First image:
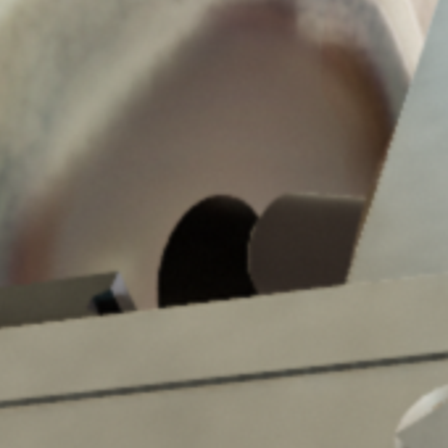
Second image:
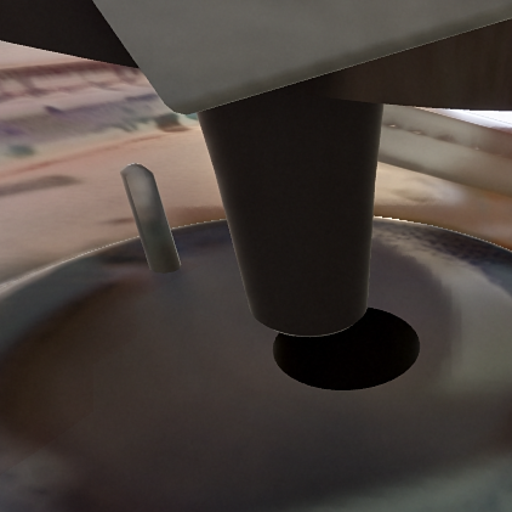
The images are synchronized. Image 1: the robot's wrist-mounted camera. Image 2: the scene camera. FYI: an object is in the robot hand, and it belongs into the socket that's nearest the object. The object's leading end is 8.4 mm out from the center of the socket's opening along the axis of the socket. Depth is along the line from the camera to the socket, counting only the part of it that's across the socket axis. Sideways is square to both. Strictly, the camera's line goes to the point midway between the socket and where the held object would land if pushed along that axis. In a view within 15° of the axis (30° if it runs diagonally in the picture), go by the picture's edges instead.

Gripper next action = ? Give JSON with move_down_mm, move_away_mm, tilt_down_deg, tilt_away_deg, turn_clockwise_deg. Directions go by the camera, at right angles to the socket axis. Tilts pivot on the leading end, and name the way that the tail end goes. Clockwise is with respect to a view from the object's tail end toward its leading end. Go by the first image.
{"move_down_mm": 4.9, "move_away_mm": -2.1, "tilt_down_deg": -1, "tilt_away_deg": 0, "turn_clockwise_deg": 0}
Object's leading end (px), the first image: (283, 249)
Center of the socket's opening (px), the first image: (216, 278)
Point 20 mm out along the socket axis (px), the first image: (340, 300)
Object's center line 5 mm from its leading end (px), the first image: (314, 255)
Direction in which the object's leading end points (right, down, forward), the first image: [-0.79, -0.12, 0.60]
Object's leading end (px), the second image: (311, 308)
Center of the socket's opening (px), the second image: (350, 344)
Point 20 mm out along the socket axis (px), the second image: (344, 225)
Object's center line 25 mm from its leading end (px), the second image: (295, 118)
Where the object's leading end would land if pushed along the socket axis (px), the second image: (316, 354)
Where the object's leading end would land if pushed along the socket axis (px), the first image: (233, 241)
